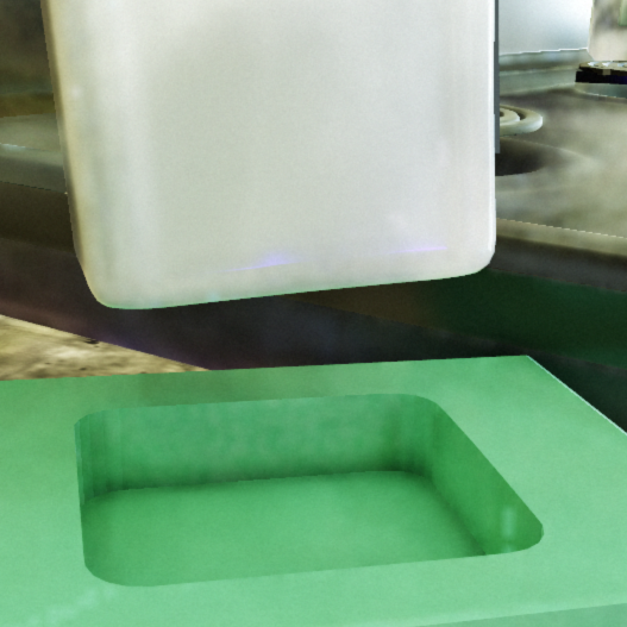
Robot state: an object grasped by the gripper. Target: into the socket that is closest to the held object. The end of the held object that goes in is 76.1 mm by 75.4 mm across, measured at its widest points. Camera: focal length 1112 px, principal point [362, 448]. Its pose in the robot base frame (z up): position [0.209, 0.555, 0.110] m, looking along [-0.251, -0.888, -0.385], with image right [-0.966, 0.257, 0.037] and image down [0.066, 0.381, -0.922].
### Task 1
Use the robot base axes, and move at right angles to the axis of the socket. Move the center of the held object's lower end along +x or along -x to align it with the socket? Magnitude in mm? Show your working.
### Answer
Move right ≈ 4.3 mm, along [-0.98, 0.19, 0.00]
Move farther from the camera ≈ -34.5 mm, along [-0.19, -0.98, 0.00]
x: 4.3 × -0.98 + -34.5 × -0.19 = 2.3 mm
=> 2.3 mm +x

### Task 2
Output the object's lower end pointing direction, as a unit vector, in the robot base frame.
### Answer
[-0.07, 0.12, -0.99]

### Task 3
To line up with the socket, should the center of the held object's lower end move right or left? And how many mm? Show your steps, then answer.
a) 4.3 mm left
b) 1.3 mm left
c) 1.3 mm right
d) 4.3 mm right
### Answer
Lower end at [271, 269], socket at [292, 471]
Gap along the axis ≈ 29.7 mm
Pushed straight in, it lands at [271, 405]
Its miss has a component of 21.5 px left
Scale that way ≈ 4.99 px/mm
Offset = 21.5 / 4.99 = 4.3 mm
=> d

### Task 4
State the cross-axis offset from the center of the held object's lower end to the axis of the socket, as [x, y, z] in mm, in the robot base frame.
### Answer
[2.5, 34.7, 0.0]

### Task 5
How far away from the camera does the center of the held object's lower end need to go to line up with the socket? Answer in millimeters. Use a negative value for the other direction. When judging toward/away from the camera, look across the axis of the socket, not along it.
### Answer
-34.5

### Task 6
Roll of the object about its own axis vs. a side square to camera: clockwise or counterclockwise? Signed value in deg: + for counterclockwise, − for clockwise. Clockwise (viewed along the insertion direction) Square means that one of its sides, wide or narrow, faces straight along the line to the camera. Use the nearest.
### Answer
+11

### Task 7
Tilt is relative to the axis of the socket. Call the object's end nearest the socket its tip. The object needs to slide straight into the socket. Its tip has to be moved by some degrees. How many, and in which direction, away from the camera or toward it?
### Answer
6 degrees, away from the camera.

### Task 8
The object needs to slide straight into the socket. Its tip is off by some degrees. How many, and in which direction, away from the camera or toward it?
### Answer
6 degrees, toward the camera.

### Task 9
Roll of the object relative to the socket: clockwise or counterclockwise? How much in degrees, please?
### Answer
1° counterclockwise

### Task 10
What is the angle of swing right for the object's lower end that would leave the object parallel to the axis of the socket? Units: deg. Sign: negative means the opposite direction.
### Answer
-5

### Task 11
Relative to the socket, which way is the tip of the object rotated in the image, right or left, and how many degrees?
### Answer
Right, 5 degrees
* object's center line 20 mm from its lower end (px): [263, 169]
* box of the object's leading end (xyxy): [81, 237, 507, 316]
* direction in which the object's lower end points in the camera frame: [0.06, 0.95, 0.29]
